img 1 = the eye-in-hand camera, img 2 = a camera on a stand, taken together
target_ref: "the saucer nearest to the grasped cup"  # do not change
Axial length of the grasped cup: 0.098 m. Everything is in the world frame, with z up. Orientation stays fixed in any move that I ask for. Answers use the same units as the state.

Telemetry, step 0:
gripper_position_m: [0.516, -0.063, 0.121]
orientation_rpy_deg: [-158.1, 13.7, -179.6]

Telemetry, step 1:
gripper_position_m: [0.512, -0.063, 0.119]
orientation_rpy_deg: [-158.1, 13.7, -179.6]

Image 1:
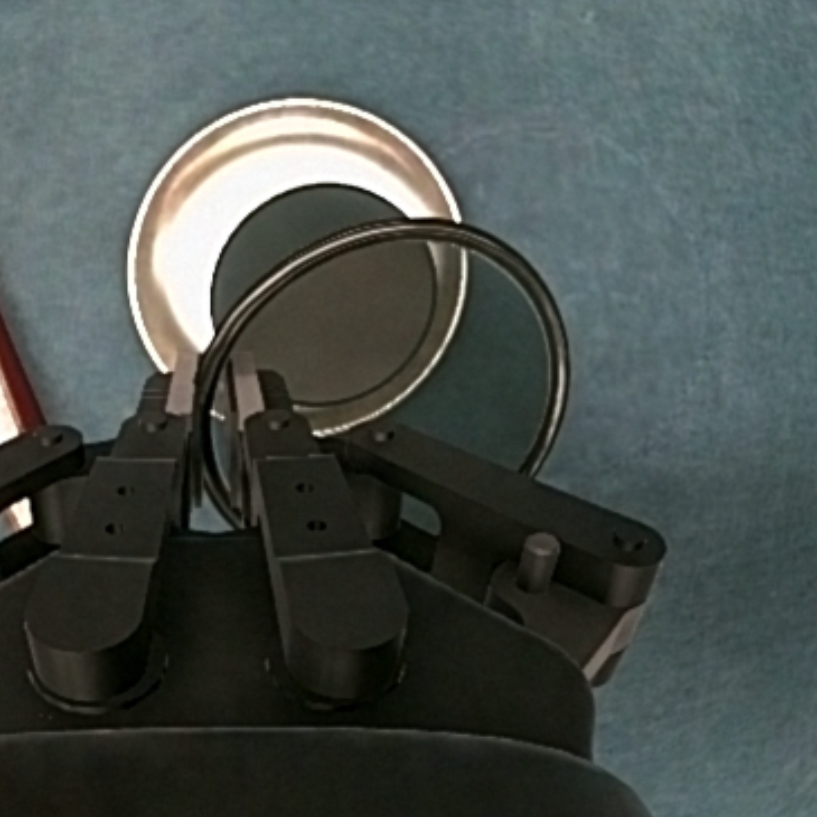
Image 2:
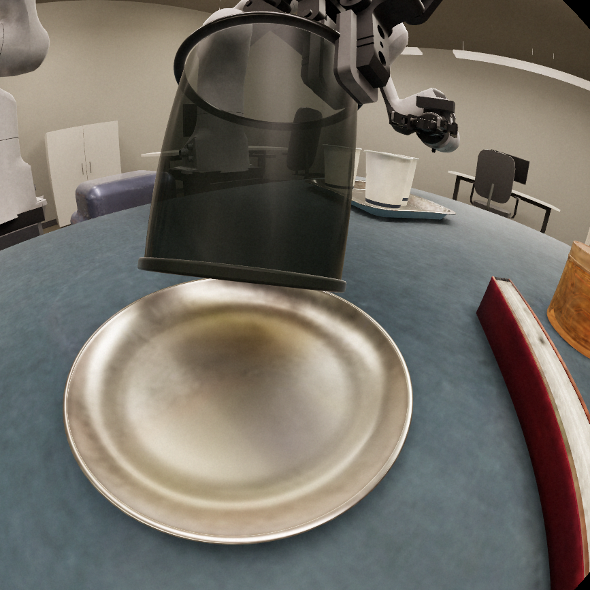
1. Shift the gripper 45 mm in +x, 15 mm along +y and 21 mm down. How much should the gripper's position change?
[0.045, 0.015, -0.021]
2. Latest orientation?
[-158.1, 13.7, -179.6]
